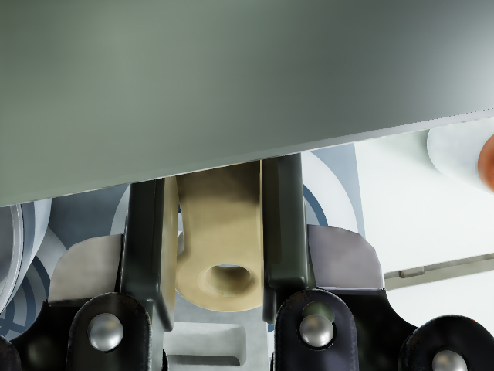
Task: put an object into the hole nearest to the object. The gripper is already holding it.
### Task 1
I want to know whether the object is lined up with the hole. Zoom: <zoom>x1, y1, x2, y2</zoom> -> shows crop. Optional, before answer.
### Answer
<zoom>70, 91, 350, 371</zoom>
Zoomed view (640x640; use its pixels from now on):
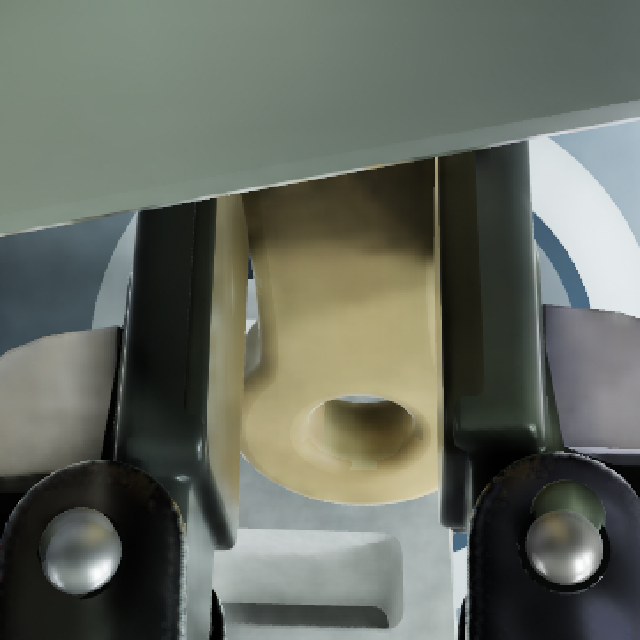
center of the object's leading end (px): (367, 475)
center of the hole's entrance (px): (281, 576)
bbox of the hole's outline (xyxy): [150, 525, 404, 629]
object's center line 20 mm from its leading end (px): (359, 365)
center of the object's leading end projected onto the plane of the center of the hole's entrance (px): (348, 614)
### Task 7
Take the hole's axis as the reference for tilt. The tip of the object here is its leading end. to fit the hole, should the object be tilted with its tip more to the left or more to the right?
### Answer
left
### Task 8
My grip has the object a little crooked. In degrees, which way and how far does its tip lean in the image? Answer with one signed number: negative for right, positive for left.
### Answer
-7°
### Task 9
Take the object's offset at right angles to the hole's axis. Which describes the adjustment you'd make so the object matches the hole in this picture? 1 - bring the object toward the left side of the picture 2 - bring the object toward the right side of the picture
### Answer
1
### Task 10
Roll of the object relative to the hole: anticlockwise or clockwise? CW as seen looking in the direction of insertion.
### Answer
clockwise
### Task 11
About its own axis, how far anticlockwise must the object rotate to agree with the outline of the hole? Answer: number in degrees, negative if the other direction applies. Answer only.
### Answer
2
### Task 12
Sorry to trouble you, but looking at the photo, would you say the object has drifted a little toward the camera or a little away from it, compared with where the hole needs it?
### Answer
toward
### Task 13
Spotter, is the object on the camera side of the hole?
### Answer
Yes
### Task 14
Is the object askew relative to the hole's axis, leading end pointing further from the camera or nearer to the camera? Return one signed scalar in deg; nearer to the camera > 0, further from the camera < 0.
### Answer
-1
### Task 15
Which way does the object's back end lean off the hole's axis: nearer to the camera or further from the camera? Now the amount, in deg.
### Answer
1 degree nearer
